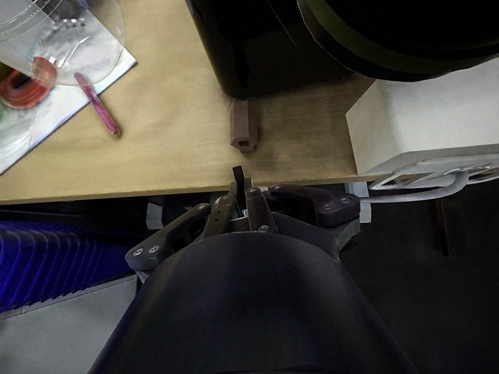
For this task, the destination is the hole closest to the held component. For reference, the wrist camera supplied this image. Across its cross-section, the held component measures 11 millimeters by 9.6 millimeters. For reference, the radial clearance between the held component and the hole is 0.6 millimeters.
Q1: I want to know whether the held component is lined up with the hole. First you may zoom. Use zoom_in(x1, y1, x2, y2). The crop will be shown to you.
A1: zoom_in(200, 120, 300, 220)
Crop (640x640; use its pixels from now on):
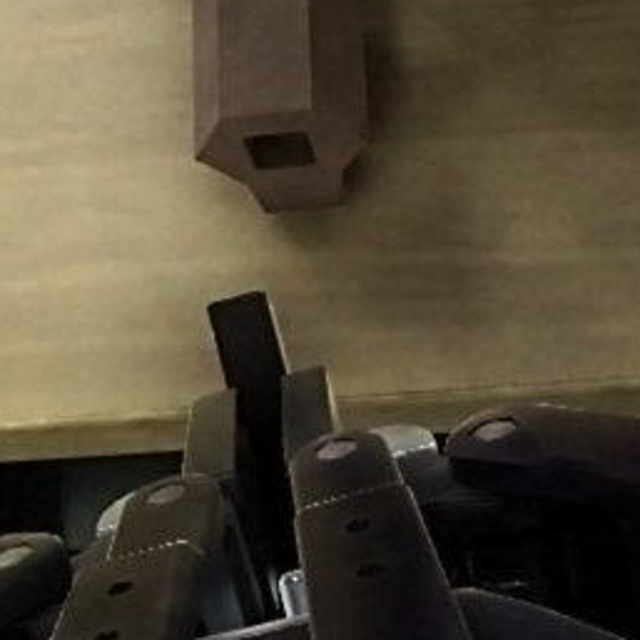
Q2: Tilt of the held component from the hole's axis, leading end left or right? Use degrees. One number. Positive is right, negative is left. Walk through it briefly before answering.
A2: Leading end at (239,303)
30 mm back along its center line: (286,485)
If it were straight, that would be at (242,489)
The difference has a component of 43.7 px right
At about 6.53 px/mm, that's 43.7 / 6.53 = 6.7 mm
Its tail end leans asin(6.7 / 30) = 13° that way, so its leading end points left
Final answer: -13
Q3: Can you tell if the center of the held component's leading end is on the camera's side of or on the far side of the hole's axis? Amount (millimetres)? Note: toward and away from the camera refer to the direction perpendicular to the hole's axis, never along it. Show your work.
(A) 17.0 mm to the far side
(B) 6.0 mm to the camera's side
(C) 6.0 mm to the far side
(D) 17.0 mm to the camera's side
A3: Leading end at (239,303), hole at (280,151)
Gap along the axis ≈ 29.6 mm
Pushed straight in, it lands at (235,134)
Its miss has a component of 17.4 px towards the camera
Scale that way ≈ 2.9 px/mm
Offset = 17.4 / 2.9 = 6.0 mm
Final answer: B
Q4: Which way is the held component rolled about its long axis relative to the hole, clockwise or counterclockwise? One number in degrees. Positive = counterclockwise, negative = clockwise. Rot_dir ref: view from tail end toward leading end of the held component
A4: -3
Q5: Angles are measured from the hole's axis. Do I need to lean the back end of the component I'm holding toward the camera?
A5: Yes.
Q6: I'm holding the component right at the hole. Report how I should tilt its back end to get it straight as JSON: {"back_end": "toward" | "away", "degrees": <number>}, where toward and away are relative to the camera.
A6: {"back_end": "toward", "degrees": 4}
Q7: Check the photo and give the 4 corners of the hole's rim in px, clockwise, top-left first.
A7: (241,137), (305,130), (317,164), (256,171)
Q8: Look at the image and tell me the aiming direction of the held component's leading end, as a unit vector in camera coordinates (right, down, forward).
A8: [-0.25, -0.95, 0.16]
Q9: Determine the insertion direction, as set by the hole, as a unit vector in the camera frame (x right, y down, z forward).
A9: [-0.03, -0.97, 0.25]
